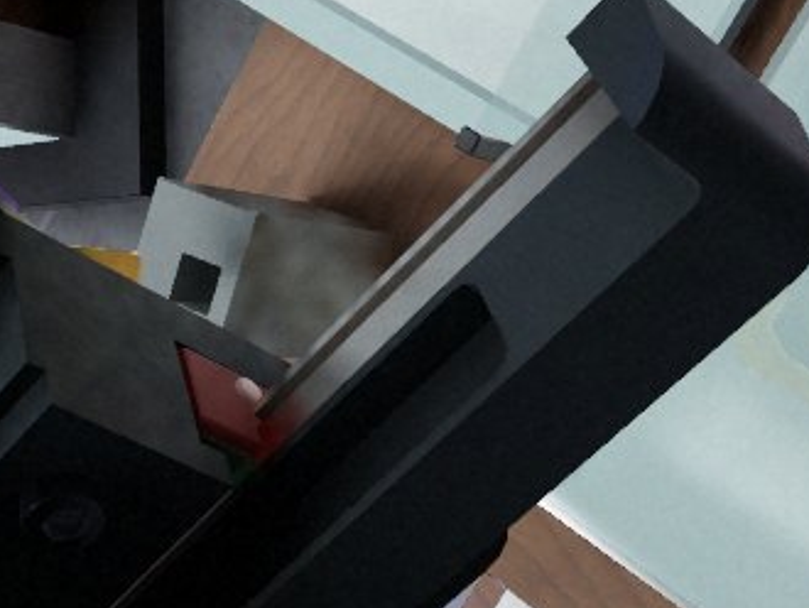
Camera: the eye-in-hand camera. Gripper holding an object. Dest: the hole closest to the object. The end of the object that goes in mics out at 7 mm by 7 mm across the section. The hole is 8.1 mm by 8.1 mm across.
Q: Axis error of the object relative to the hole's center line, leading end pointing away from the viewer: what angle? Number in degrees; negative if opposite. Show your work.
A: Leading end at (129, 274)
10 mm back along its center line: (87, 271)
If it were straight, that would be at (87, 271)
The difference has a component of 0.1 px away from the viewer
At about 5.47 px/mm, that's 0.1 / 5.47 = 0.0 mm
Its back end leans asin(0.0 / 10) = 0° that way
Answer: 0
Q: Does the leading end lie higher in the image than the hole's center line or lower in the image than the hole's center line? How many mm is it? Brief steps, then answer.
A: Leading end at (129, 274), hole at (195, 284)
Gap along the axis ≈ 17.0 mm
Pushed straight in, it lands at (194, 279)
Its miss has a component of 4.3 px toward the top of the picture
Scale that way ≈ 6.29 px/mm
Offset = 4.3 / 6.29 = 0.7 mm
Answer: higher, 0.7 mm
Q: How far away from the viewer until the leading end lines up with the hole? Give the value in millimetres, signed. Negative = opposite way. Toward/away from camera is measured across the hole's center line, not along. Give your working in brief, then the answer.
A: Leading end at (129, 274), hole at (195, 284)
Gap along the axis ≈ 17.0 mm
Pushed straight in, it lands at (194, 279)
Its miss has a component of 1.4 px away from the viewer
Scale that way ≈ 5.19 px/mm
Offset = 1.4 / 5.19 = 0.3 mm
Answer: -0.3
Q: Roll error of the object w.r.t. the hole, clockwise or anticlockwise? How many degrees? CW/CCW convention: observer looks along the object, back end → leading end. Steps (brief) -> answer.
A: Across its leading end, its midline runs from (128, 293) to (131, 255)
Matched to the hole, that would run from (124, 293) to (134, 256)
So it's rolled about 13° anticlockwise
Answer: anticlockwise, 13°
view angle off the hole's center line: 34°
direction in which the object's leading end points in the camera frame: [0.53, 0.03, 0.85]
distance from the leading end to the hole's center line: 0.7 mm
